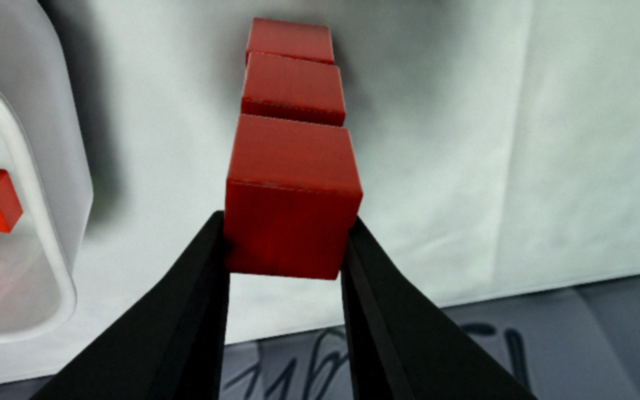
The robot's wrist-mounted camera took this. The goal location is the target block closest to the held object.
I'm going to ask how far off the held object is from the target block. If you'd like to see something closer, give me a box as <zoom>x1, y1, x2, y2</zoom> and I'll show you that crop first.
<zoom>120, 30, 400, 310</zoom>
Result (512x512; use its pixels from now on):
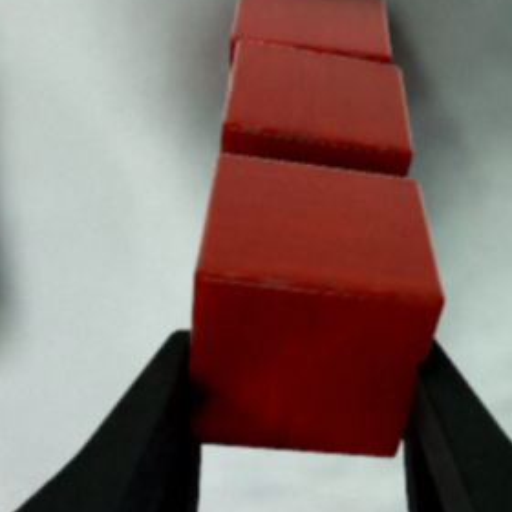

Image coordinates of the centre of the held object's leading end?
(306, 247)

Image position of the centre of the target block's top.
(306, 215)

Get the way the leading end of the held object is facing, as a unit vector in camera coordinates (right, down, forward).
[-0.06, -0.63, 0.77]

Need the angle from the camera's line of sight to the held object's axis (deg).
35 deg

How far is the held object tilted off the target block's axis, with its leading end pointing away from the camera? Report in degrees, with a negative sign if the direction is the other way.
5

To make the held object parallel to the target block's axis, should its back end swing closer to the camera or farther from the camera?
Farther

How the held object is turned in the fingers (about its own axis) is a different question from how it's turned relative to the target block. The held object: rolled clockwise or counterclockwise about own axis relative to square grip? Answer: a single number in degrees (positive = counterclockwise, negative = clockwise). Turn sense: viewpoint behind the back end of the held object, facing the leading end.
-8

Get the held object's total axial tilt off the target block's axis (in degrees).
5 deg
